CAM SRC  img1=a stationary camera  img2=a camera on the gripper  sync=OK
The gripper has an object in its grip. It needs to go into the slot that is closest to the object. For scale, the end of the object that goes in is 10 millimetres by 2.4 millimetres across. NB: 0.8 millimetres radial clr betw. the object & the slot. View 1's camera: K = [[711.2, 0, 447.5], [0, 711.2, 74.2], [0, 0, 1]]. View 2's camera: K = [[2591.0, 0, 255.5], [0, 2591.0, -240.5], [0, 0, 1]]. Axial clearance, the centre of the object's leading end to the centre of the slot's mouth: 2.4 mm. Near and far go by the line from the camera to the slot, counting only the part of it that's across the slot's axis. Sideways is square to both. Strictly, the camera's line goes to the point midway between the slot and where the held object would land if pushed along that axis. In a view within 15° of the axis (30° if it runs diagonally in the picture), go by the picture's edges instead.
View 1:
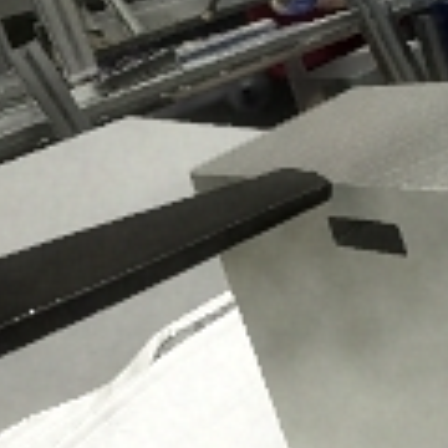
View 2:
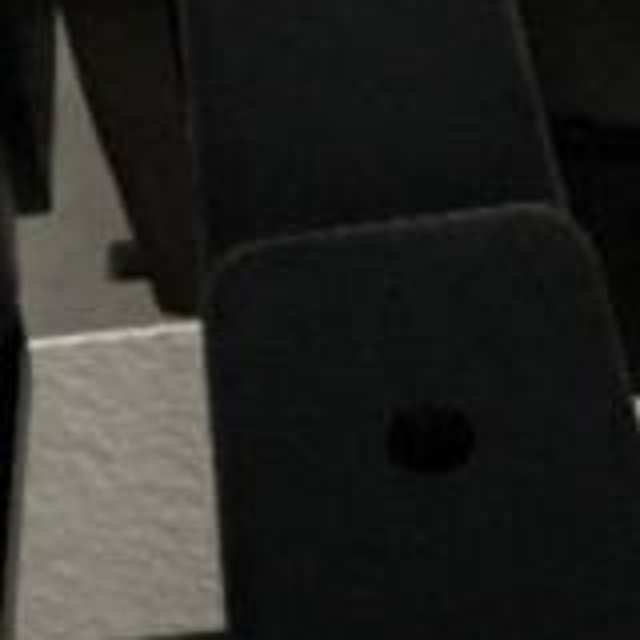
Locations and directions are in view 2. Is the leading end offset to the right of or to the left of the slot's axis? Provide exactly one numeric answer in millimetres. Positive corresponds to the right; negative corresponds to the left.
1.1
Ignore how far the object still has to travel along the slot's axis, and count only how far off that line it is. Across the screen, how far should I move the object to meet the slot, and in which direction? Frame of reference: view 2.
1.1 mm to the left
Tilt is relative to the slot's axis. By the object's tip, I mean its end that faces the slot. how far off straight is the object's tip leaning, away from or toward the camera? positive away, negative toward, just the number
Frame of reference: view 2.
+8°
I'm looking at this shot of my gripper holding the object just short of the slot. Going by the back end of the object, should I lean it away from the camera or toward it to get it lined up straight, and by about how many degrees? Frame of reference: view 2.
Away from the camera, 8°
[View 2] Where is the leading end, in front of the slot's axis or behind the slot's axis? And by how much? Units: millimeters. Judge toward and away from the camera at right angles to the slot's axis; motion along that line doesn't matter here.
In front, 8.2 mm
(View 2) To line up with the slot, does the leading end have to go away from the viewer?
Yes
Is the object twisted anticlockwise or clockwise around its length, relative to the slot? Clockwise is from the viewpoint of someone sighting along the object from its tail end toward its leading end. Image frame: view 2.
Clockwise
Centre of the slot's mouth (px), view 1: [365, 234]
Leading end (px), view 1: [316, 179]
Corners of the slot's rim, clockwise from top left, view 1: [325, 215], [398, 223], [407, 256], [335, 245]
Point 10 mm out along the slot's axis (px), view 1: [299, 283]
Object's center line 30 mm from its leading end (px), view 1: [22, 296]
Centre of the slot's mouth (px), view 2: [190, 254]
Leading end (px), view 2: [219, 313]
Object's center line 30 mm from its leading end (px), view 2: [154, 19]
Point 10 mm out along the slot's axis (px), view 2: [168, 150]
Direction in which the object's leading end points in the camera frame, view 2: [0.12, 0.72, 0.69]
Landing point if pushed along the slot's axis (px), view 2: [224, 338]
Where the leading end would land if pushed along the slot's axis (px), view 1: [331, 169]
